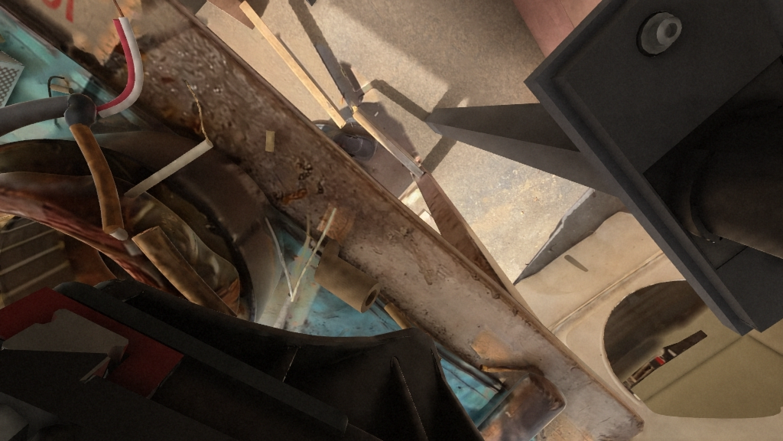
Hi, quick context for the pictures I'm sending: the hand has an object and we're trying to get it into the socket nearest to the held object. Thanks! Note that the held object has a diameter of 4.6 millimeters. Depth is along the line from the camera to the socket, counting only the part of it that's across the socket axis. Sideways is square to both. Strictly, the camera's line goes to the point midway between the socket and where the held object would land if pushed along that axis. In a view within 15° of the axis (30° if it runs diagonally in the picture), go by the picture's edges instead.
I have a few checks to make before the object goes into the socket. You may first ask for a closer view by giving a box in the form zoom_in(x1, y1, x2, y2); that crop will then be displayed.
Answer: zoom_in(340, 260, 440, 360)
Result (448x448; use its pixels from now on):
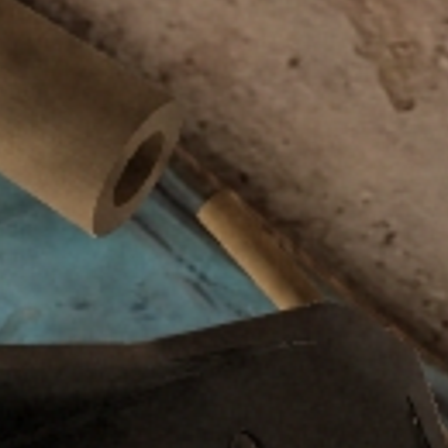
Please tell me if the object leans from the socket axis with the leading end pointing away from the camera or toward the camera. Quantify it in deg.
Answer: Away, 2 degrees
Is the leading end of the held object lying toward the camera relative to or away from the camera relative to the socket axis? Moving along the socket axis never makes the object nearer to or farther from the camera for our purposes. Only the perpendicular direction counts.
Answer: Away
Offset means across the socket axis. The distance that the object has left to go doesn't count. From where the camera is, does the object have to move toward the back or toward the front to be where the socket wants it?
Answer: front
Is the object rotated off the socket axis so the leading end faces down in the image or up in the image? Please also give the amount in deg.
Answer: Up, 15 degrees
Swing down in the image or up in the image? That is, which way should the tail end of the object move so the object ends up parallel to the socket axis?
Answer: Up
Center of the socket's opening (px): (139, 168)
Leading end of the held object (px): (212, 203)
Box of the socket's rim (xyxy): [112, 131, 164, 207]
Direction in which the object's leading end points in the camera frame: [-0.66, -0.61, 0.43]
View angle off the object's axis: 75 degrees
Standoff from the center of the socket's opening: 7.1 mm
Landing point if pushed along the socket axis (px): (162, 171)
